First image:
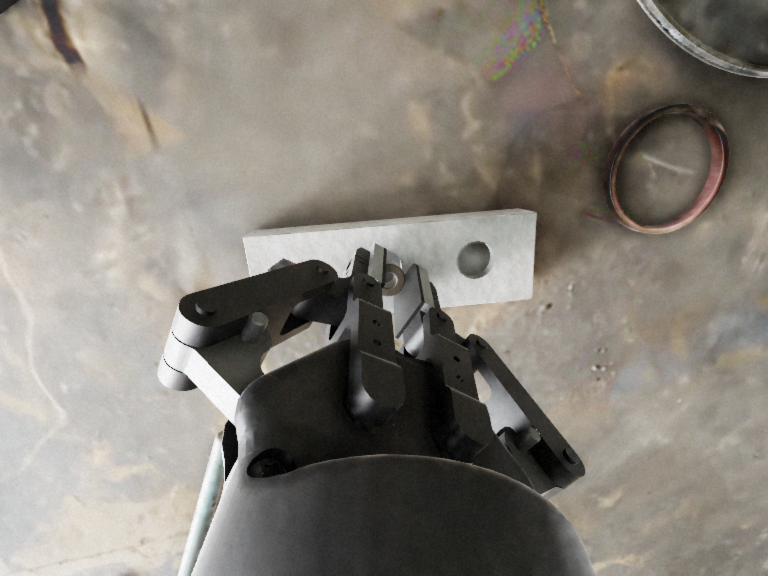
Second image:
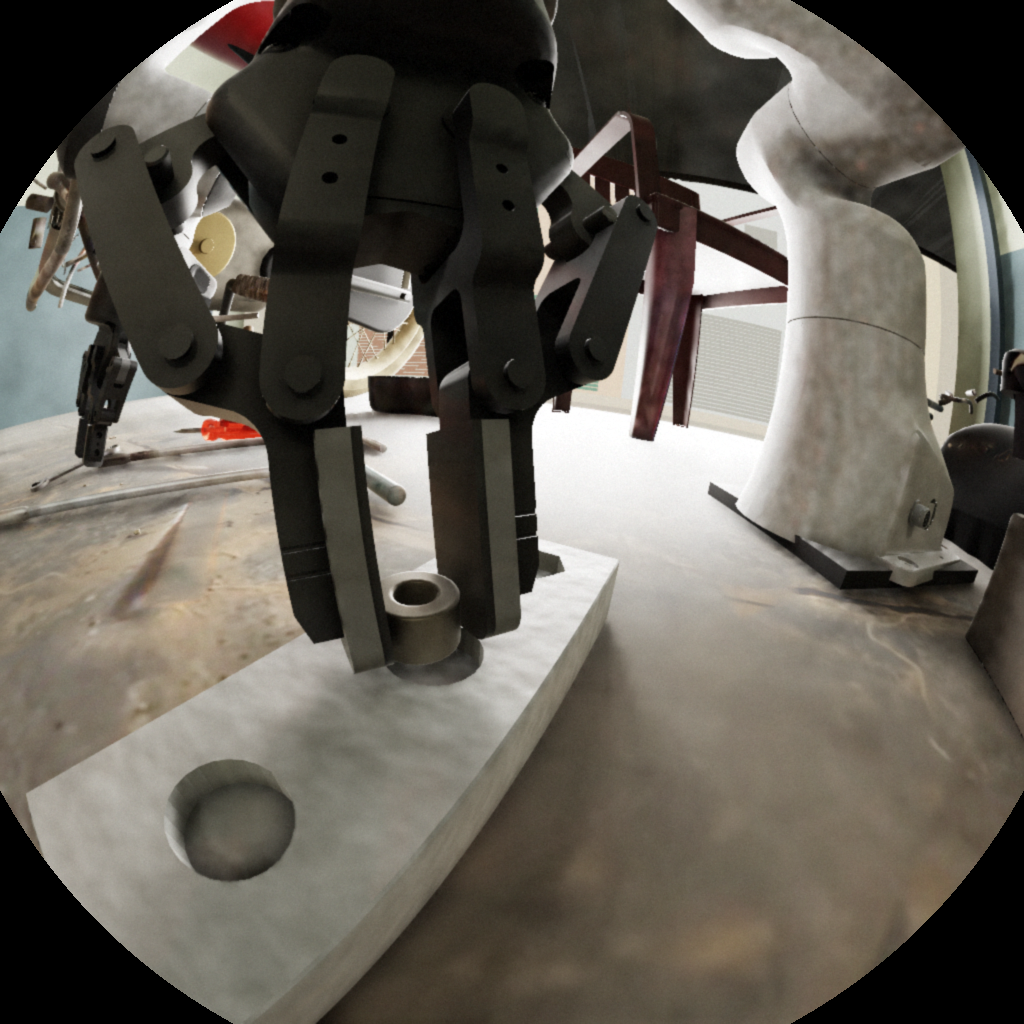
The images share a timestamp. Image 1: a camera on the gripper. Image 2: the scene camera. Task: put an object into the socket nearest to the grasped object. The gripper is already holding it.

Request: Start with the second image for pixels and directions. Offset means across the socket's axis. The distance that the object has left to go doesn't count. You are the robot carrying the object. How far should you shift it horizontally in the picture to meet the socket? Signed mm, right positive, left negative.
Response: +2.9 mm
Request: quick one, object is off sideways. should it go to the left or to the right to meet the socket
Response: to the right
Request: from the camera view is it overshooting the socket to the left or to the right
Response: to the left
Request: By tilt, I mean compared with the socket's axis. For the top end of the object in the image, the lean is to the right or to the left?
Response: left
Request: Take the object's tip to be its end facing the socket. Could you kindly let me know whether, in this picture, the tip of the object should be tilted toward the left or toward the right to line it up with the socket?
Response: The tip should be tilted toward the left.
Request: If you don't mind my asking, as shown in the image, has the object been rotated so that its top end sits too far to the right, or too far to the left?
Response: Its top end sits 1.7° too far to the left.
